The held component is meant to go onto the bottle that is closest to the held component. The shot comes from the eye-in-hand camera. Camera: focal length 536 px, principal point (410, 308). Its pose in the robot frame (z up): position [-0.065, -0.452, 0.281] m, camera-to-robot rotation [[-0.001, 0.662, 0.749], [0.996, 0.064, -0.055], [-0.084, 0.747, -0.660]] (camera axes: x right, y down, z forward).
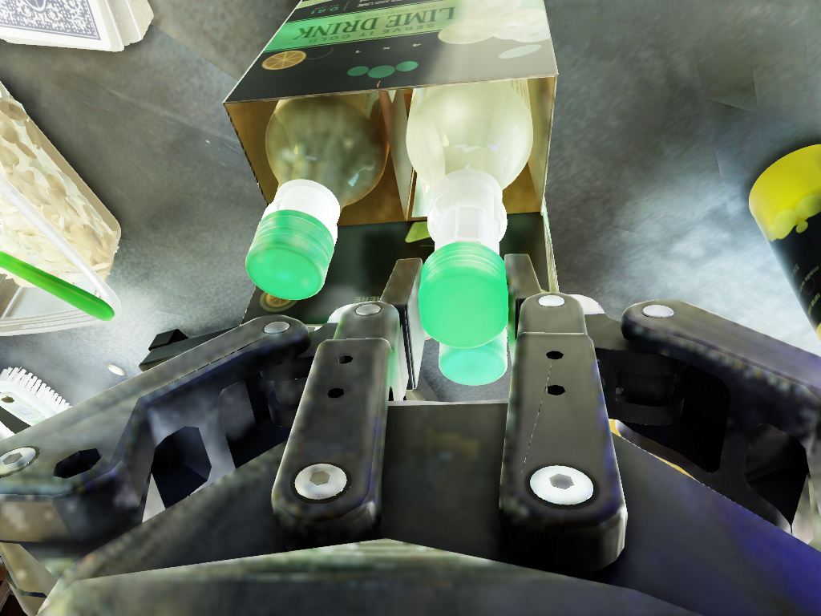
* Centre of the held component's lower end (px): (464, 279)
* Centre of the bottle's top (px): (465, 261)
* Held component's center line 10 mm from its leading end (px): (463, 296)
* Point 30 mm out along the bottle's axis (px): (464, 340)
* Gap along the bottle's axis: 8 mm
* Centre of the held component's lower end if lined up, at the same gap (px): (465, 279)
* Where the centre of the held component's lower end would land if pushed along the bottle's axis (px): (465, 260)

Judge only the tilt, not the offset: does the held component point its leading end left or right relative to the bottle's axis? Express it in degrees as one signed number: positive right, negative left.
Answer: 1

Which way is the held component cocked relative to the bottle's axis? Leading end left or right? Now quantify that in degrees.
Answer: Right, 1°

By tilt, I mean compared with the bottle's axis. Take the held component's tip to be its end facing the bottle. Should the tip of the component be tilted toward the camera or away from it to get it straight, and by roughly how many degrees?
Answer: Toward the camera, 17°

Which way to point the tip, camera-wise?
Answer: Toward the camera.

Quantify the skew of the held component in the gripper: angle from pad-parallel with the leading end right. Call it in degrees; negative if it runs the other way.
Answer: 1

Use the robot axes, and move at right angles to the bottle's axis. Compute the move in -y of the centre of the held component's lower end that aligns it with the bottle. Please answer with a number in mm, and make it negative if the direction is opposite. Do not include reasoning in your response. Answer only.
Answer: 0

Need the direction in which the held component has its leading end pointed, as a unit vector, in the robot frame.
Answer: [0.29, 0.03, -0.96]

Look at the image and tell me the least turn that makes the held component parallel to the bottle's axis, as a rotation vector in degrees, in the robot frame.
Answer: [-2, 17, 0]
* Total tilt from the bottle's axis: 17°
